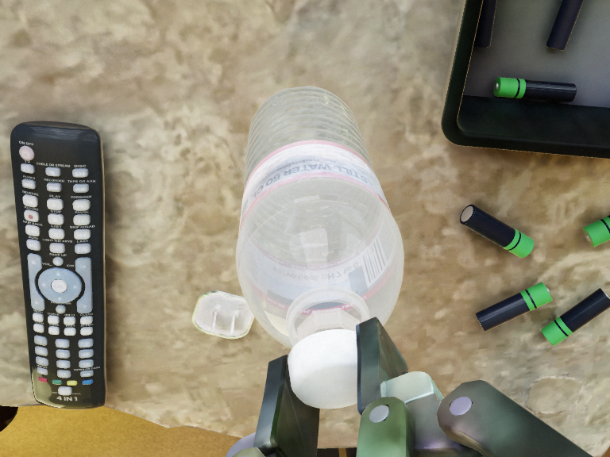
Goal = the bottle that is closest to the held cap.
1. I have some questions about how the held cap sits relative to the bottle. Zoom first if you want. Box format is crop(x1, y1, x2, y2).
crop(280, 280, 420, 420)
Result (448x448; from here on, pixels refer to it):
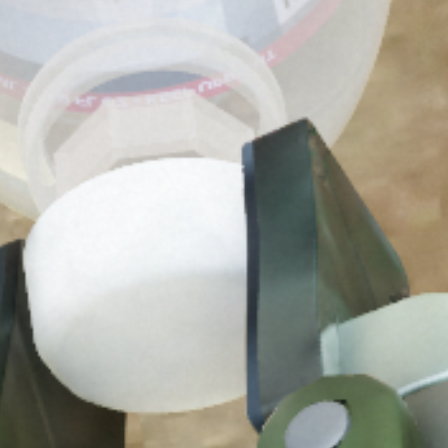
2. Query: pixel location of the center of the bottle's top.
[163, 223]
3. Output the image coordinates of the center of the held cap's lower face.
[164, 244]
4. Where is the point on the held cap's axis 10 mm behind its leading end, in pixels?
[179, 335]
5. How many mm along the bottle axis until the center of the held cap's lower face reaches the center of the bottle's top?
5 mm
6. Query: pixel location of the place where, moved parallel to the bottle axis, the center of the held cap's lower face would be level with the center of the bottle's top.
[159, 206]
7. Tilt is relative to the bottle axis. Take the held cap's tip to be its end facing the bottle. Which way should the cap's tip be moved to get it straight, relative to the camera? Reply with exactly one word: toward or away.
away
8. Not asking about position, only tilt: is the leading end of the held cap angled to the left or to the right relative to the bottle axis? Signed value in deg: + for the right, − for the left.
-1.7
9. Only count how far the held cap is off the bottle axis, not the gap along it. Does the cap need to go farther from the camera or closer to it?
Farther from the camera, by 2 mm.
